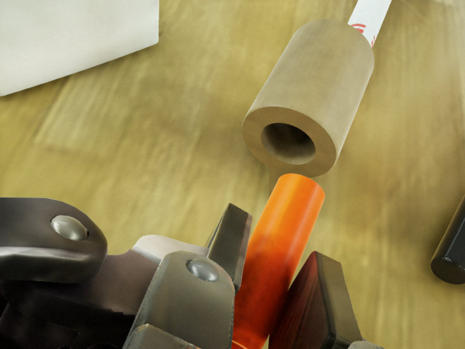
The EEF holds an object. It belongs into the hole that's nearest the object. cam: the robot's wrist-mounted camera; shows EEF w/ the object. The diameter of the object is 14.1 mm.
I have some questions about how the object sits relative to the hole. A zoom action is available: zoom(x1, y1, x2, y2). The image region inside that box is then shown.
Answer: zoom(185, 69, 465, 349)
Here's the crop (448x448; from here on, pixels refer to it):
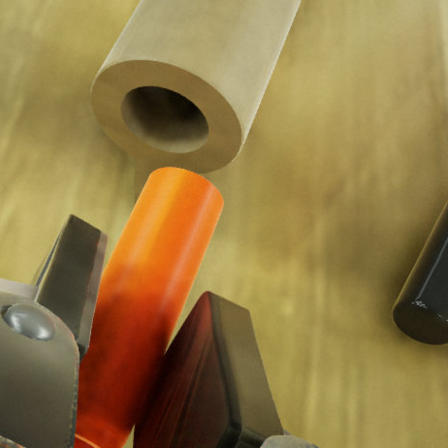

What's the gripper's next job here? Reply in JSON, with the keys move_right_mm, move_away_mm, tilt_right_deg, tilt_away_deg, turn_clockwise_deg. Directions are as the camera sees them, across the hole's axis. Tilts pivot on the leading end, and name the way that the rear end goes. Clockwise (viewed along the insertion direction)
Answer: {"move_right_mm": -8.9, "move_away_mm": -2.1, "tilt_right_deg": 0, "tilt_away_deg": -4, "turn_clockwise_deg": 0}
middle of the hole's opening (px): [163, 120]
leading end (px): [185, 191]
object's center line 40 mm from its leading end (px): [94, 400]
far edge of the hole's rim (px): [153, 146]
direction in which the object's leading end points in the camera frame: [0.42, -0.77, 0.49]
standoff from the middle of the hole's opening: 10.8 mm
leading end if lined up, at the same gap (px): [142, 163]
